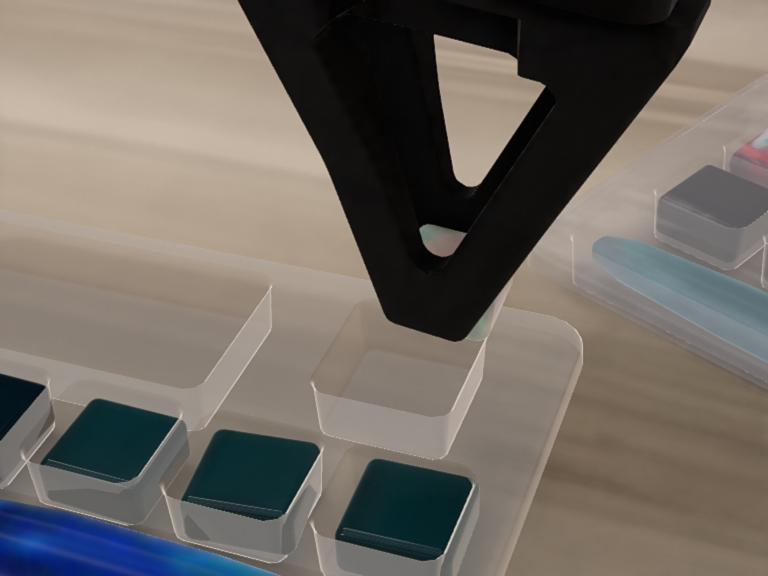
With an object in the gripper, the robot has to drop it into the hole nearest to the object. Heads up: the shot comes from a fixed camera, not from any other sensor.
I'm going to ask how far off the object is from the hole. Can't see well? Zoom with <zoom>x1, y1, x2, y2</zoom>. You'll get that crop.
<zoom>290, 146, 720, 576</zoom>
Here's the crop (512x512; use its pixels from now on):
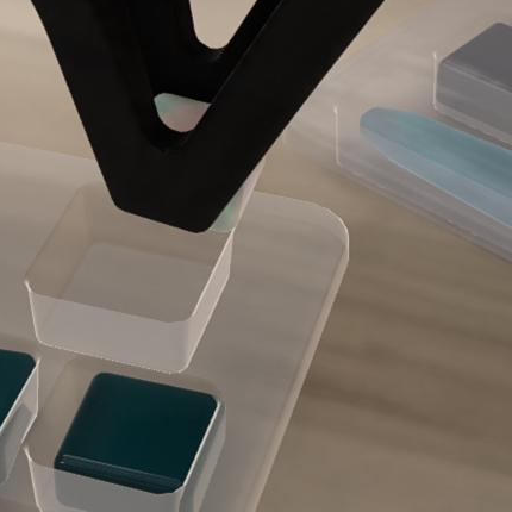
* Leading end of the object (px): (189, 188)
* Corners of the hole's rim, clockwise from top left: (85, 178), (241, 210), (186, 325), (18, 288)
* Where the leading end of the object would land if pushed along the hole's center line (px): (189, 263)
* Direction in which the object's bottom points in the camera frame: [-0.10, 0.82, 0.57]

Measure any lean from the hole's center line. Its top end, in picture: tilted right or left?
right

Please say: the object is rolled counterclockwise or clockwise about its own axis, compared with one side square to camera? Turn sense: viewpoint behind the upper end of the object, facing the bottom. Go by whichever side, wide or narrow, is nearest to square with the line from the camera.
Clockwise
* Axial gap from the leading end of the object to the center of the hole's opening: 14.8 mm

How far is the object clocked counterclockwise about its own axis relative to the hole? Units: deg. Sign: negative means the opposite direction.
+2

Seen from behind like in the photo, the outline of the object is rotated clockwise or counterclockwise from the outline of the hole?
counterclockwise

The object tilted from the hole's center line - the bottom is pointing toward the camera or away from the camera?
Toward

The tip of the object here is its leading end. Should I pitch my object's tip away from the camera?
Yes.
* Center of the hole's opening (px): (133, 248)

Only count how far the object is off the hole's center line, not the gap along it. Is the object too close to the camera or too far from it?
Too close
